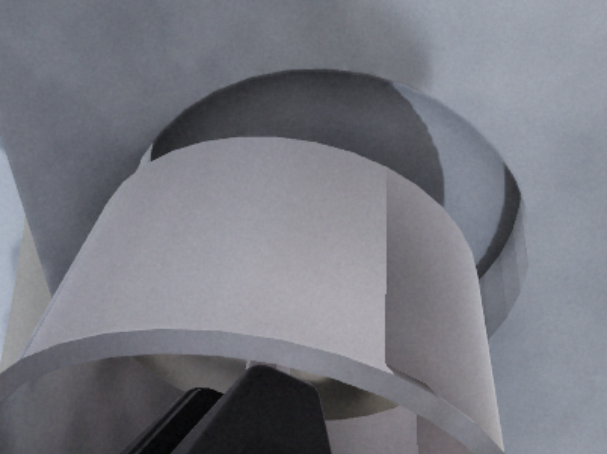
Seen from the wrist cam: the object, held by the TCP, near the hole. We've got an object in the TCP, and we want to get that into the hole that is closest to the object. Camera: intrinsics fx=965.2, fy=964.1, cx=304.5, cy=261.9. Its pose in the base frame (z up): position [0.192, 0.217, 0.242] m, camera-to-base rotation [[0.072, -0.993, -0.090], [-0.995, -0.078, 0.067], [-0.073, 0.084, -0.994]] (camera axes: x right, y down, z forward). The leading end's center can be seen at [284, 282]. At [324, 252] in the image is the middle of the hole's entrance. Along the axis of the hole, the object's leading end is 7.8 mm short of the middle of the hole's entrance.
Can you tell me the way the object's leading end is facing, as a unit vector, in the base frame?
[0.69, -0.03, -0.73]
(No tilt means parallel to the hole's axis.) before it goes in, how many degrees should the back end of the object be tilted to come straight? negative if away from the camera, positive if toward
+11°
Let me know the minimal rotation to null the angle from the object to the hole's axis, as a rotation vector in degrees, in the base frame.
[1, 11, 1]
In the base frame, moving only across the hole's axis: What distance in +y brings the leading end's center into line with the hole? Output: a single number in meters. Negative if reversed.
-0.005
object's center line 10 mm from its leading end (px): [274, 335]
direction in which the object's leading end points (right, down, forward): [0.13, -0.74, 0.66]
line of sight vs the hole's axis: 37°
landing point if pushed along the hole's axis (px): [290, 250]
